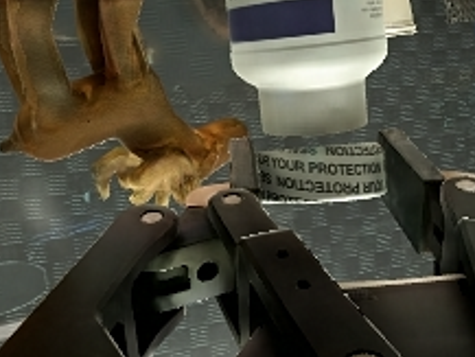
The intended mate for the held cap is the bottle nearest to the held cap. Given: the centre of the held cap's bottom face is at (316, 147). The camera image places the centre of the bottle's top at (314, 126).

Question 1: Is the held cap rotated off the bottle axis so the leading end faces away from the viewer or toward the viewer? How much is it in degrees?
Away, 13°

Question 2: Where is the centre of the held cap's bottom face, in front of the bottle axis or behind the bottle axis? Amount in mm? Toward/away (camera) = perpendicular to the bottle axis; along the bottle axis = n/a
Hard to tell from this view: probably between 12 mm in front and 3 mm behind. A closer look or another angle would help.

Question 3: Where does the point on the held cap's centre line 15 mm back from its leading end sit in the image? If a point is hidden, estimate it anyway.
(320, 196)

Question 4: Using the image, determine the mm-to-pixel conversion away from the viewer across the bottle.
0.6

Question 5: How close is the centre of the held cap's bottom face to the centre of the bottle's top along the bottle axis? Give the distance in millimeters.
7 mm

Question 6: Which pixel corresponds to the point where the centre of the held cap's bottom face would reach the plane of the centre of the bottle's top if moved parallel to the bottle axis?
(314, 126)

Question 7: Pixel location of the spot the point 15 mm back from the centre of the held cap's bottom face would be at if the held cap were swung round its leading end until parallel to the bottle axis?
(320, 194)

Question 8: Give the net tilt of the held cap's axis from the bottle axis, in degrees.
13°
